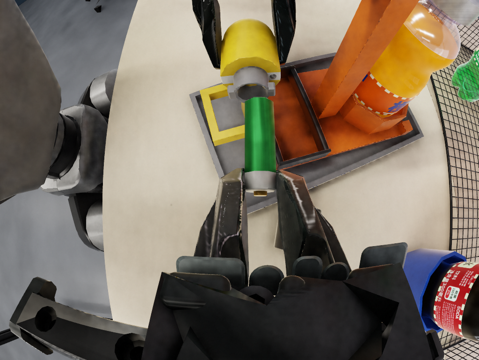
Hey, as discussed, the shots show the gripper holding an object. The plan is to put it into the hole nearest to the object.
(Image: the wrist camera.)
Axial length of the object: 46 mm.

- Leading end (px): (258, 102)
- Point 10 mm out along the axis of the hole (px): (252, 109)
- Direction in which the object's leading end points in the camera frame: [0.01, -0.99, 0.16]
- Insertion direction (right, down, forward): [-0.01, -0.96, 0.26]

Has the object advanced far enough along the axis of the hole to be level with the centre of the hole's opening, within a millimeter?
No
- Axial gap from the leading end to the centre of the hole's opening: 10.7 mm
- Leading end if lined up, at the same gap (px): (252, 110)
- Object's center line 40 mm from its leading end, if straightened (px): (262, 180)
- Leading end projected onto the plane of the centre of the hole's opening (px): (257, 86)

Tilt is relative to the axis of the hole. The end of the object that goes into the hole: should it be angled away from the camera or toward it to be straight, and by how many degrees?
Away from the camera, 6°

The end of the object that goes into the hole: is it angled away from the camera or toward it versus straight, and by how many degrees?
Toward the camera, 6°

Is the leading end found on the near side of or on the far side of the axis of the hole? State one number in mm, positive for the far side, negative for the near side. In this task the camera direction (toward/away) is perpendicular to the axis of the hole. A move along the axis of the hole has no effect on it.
-6.6

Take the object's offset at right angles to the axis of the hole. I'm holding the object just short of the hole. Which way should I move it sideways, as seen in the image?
Left.

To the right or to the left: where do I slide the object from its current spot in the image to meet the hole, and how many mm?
To the left, 3.4 mm
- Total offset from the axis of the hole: 7.4 mm
